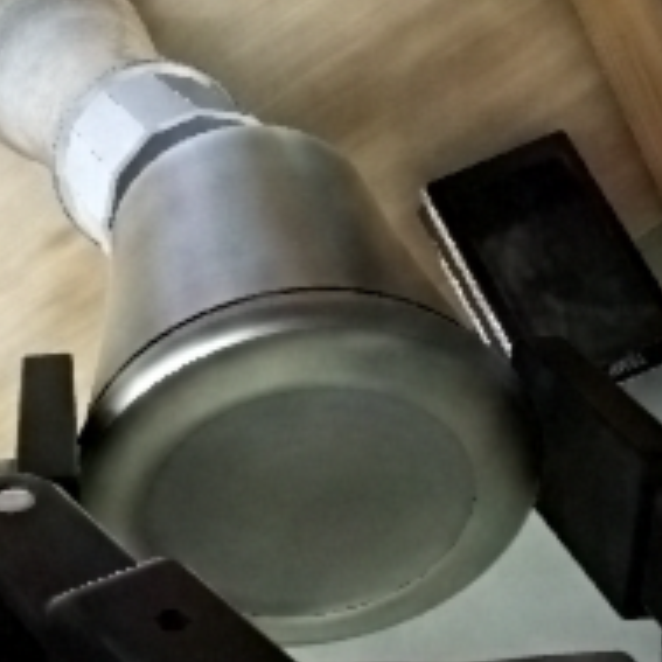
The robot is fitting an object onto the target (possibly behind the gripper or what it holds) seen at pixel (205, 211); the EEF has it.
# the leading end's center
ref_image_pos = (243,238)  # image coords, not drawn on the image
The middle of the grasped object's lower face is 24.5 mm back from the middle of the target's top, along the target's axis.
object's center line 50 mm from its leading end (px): (291,439)
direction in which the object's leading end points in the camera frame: [-0.03, -0.54, 0.84]
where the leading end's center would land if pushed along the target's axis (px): (201,199)

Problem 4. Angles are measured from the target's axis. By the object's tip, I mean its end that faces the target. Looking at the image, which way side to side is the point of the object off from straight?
Right

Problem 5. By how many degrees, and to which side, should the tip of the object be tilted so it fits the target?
10° to the left

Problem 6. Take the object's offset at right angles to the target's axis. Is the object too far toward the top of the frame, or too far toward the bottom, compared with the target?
Too far toward the top

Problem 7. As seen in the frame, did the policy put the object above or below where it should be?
Above

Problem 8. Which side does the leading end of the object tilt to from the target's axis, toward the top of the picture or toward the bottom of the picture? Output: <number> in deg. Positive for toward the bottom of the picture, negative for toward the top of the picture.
-16

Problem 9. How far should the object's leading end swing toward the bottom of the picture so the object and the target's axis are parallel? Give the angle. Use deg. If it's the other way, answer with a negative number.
16
